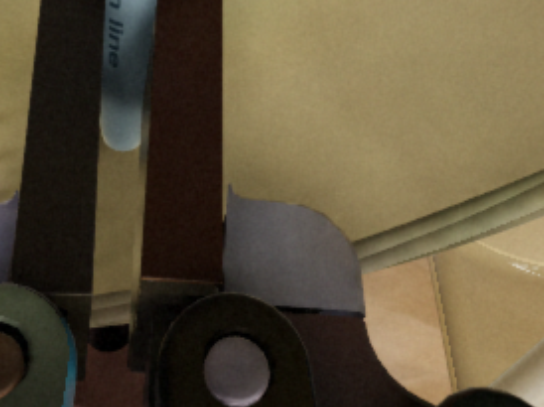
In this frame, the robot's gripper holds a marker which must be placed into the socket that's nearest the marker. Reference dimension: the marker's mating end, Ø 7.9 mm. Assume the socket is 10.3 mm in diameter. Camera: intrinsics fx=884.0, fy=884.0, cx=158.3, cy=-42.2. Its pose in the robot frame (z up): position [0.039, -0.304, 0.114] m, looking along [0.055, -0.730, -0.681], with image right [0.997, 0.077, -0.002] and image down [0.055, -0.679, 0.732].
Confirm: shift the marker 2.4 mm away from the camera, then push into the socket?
Yes. It's already straight, so go ahead.
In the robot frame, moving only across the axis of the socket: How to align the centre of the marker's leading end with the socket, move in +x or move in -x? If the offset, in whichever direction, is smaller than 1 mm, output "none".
none
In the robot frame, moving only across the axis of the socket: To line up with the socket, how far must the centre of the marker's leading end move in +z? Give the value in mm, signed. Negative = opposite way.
-2.3
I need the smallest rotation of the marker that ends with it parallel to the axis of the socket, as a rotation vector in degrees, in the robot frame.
[2, 0, -1]
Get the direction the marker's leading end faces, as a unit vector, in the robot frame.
[0.01, -1.00, 0.04]
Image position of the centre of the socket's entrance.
x=108, y=325
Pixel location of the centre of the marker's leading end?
x=122, y=136
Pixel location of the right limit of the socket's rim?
x=134, y=327
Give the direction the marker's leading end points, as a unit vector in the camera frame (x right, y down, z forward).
[-0.07, 0.70, 0.71]
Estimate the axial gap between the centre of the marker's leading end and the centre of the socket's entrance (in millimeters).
73.5 mm
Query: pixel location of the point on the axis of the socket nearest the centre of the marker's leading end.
x=127, y=121
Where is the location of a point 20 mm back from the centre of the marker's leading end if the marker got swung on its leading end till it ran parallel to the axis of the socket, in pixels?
x=130, y=46
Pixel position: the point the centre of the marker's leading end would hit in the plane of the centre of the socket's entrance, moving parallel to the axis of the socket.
x=104, y=337
